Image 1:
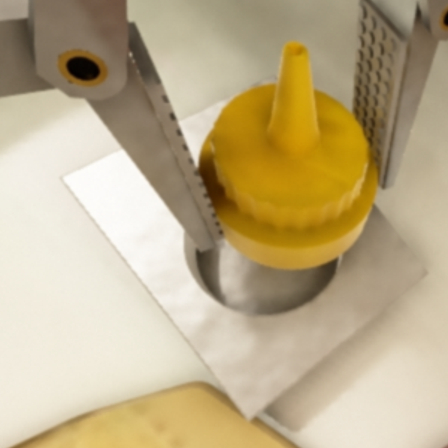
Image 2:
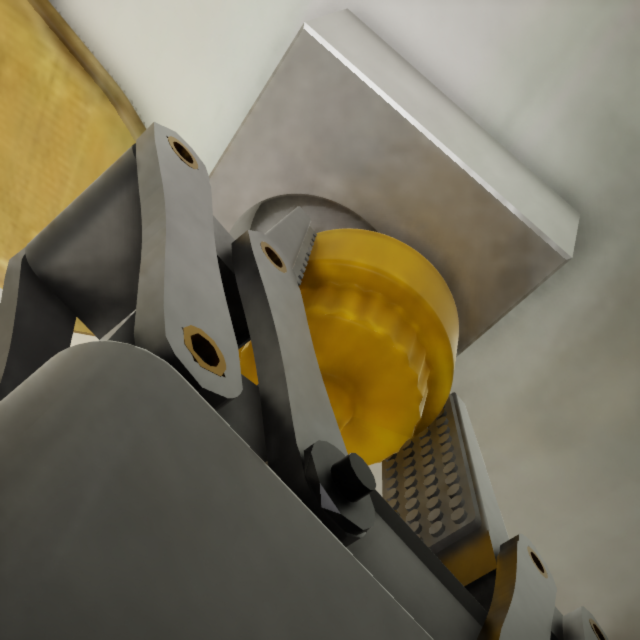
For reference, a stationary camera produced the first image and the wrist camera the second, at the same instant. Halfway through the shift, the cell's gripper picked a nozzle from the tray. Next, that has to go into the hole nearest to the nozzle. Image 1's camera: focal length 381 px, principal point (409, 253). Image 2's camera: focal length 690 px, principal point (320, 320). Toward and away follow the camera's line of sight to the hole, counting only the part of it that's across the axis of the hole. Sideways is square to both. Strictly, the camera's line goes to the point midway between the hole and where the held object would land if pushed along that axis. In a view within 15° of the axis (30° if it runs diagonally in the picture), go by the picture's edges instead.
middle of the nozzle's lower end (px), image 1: (293, 199)
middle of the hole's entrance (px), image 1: (267, 239)
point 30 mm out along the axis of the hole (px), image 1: (260, 213)
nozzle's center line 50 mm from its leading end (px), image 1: (295, 99)
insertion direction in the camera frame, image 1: [-0.27, 0.21, 0.94]
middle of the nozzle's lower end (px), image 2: (355, 323)
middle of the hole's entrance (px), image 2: (309, 289)
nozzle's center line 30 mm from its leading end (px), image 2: (330, 386)
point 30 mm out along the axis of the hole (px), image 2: (262, 343)
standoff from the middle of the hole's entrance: 6.4 mm
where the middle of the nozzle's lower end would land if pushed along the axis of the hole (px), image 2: (362, 312)
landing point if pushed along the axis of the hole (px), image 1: (293, 204)

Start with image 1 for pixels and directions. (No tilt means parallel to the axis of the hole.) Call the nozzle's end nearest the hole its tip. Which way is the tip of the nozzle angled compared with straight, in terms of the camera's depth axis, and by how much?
Toward the camera, 8°

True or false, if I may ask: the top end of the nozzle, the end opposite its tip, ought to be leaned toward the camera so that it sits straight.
True

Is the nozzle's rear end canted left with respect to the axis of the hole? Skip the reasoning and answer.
no

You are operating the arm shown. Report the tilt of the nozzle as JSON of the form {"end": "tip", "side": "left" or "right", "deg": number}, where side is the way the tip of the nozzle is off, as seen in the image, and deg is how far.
{"end": "tip", "side": "left", "deg": 2}

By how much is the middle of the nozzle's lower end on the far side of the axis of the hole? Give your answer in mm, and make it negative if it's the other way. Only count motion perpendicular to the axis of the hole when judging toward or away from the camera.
11.9

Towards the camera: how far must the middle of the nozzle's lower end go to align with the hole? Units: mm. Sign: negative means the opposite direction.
11.9

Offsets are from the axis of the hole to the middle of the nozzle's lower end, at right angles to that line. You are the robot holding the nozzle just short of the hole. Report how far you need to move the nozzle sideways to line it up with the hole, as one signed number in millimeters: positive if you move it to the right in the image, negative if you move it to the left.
-10.6 mm

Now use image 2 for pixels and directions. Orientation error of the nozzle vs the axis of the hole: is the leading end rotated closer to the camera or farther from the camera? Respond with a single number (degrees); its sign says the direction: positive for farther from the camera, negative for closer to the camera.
5

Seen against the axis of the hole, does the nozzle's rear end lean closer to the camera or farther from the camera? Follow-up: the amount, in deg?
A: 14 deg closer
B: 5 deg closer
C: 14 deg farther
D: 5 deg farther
B

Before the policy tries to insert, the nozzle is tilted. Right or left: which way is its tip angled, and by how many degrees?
Left, 6 degrees

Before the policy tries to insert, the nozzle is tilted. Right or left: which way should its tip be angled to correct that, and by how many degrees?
Right, 6 degrees
